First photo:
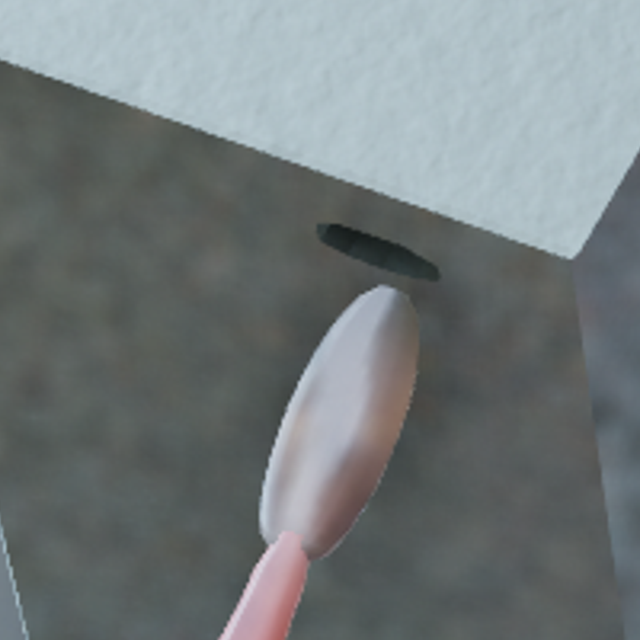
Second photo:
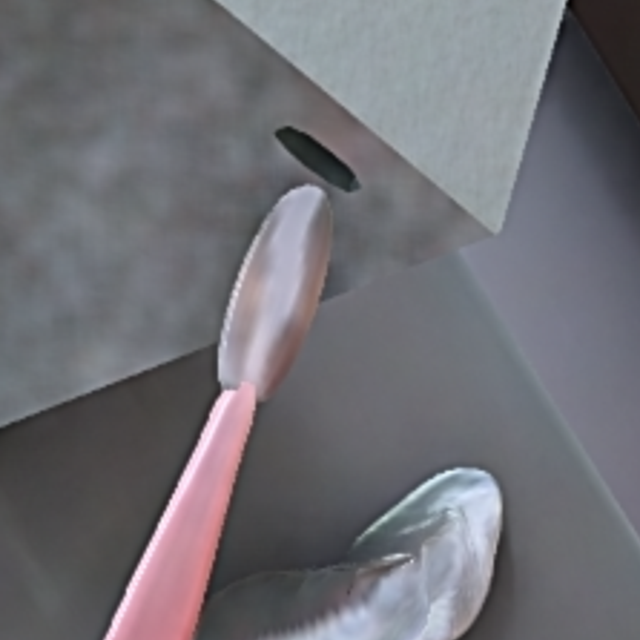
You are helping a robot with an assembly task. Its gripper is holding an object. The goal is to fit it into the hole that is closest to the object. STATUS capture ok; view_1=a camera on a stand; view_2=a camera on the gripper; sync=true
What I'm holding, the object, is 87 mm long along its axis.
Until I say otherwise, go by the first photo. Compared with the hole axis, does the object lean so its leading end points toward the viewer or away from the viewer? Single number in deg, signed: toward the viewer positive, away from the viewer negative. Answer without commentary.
7

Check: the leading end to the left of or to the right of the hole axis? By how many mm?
2.0 mm right

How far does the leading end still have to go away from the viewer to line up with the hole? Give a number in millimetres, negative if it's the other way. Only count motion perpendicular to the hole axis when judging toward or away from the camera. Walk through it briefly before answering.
The first photo: leading end at (394, 294), hole at (378, 252)
The second photo: leading end at (314, 191), hole at (318, 159)
Let g be the gap along the axis, d the offset away from the first photo's camera, and s the offset to the right in the first photo
s ≈ 2.0 mm
In the first photo it looks 1.5 mm out along the axis: 0.87 g + 0.49 d = 1.5
In the second photo it looks 0.5 mm across the axis (right is positive): -0.8 d + 0.6 s = 0.5
Solving: g = 1.2 mm, d = 0.9 mm
Answer: -0.9
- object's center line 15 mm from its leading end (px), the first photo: (298, 530)
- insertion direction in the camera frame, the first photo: [0.45, -0.75, 0.49]
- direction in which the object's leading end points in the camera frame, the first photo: [0.35, -0.86, 0.38]
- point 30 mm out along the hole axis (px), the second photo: (187, 521)
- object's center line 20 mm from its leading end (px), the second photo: (222, 442)
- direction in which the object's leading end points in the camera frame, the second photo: [0.30, -0.89, 0.35]
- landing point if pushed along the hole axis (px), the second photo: (319, 178)
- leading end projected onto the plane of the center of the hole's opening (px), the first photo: (404, 277)

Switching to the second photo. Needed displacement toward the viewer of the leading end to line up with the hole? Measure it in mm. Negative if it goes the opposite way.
2.1

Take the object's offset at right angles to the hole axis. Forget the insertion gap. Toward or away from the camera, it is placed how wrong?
Too far away from the camera

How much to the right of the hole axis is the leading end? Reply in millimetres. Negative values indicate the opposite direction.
0.5
